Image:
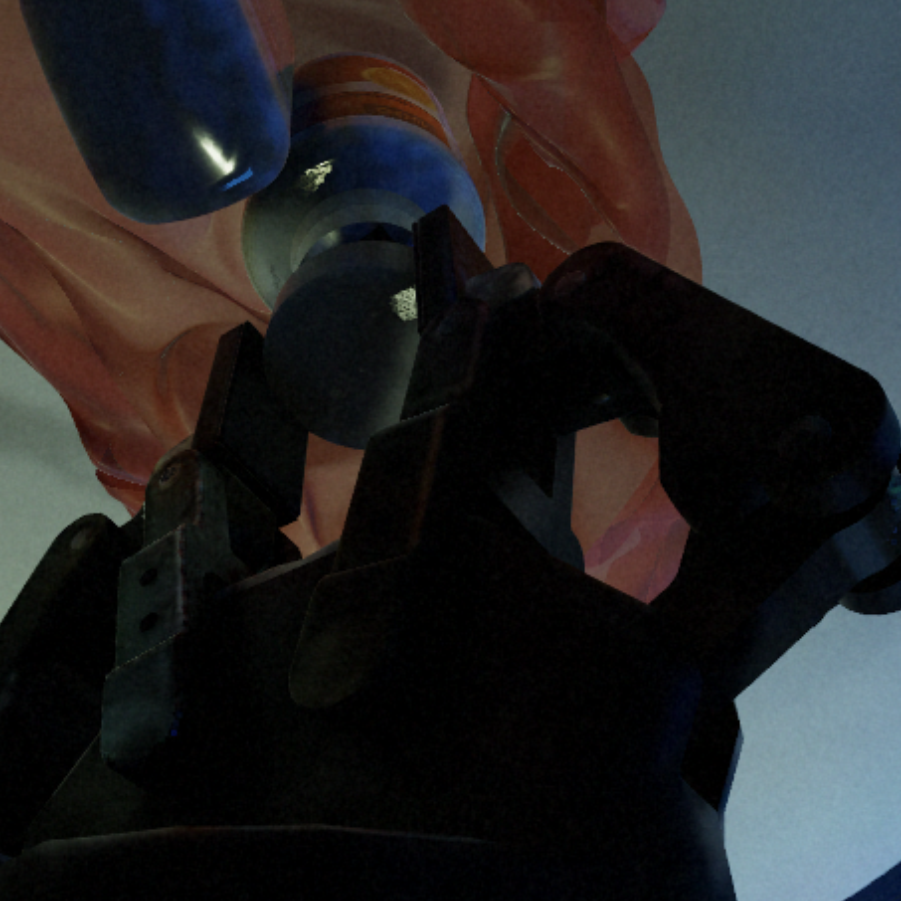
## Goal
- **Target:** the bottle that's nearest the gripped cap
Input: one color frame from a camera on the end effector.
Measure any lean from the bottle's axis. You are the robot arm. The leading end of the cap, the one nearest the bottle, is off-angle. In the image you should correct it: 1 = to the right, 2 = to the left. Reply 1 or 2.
2
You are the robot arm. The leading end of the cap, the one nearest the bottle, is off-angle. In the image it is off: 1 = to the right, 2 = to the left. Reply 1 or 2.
1
